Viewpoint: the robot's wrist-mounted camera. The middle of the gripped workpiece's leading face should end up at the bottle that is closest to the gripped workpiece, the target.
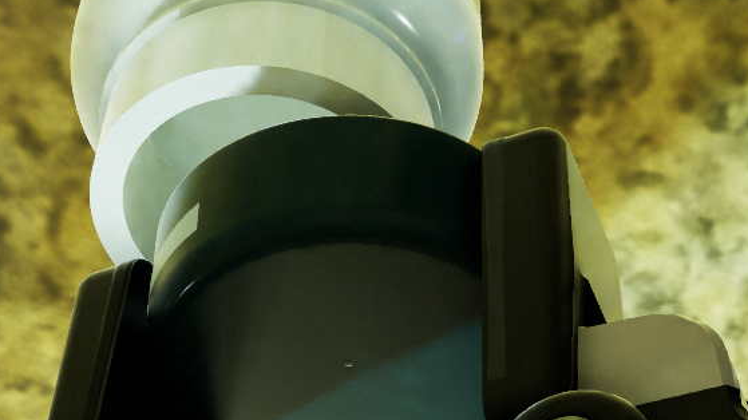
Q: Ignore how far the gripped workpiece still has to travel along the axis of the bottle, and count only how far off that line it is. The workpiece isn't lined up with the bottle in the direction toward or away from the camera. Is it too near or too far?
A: Too near
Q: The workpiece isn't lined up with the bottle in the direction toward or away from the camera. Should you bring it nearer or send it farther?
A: Farther
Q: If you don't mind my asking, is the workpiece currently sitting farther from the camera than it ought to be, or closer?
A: closer
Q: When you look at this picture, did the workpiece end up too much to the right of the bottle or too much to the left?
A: right
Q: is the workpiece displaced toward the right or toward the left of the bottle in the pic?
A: toward the right
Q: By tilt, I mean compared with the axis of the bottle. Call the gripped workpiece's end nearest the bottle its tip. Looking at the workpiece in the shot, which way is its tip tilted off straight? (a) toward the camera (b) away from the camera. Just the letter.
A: a
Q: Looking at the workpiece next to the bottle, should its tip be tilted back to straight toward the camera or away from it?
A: Its tip should be tilted back away from the camera.
